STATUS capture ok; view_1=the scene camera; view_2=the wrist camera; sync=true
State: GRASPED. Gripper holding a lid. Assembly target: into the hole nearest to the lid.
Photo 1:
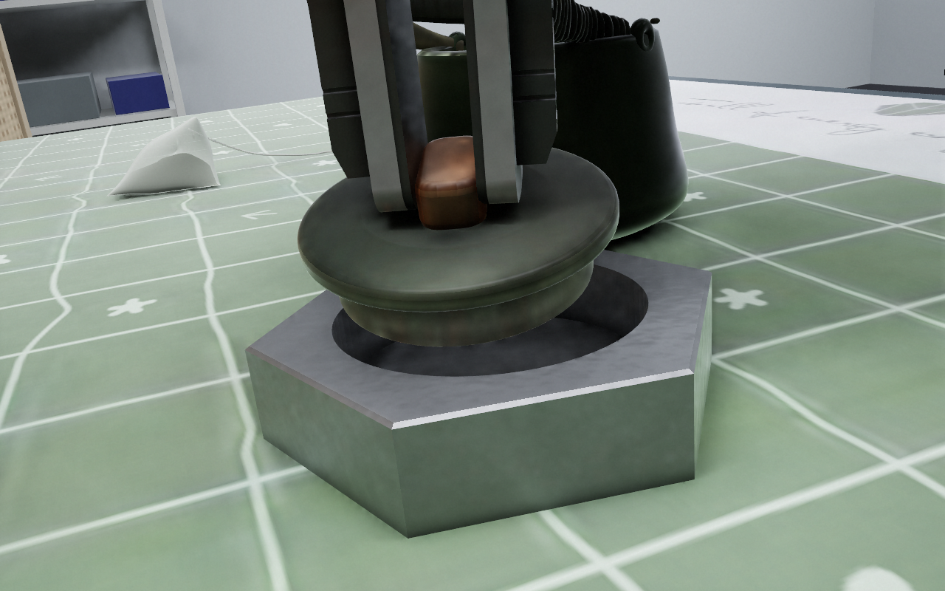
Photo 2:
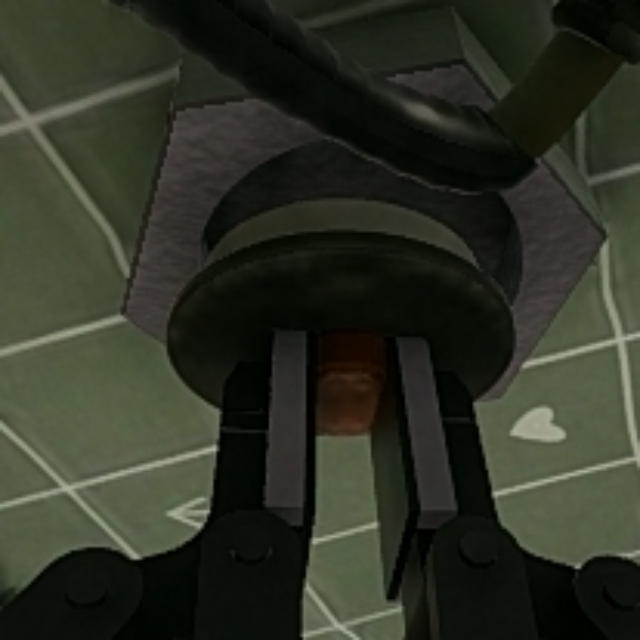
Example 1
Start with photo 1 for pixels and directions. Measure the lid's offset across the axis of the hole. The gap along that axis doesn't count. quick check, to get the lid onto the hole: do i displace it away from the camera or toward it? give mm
toward the camera, 2.9 mm
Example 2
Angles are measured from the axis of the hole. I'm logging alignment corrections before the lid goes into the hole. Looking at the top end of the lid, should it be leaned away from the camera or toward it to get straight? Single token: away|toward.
away
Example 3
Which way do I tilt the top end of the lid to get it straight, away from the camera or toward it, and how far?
Away from the camera, 13 degrees
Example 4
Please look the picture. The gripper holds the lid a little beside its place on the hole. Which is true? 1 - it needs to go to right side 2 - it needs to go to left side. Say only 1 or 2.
1
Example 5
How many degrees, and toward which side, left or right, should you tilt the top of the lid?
2 degrees, right
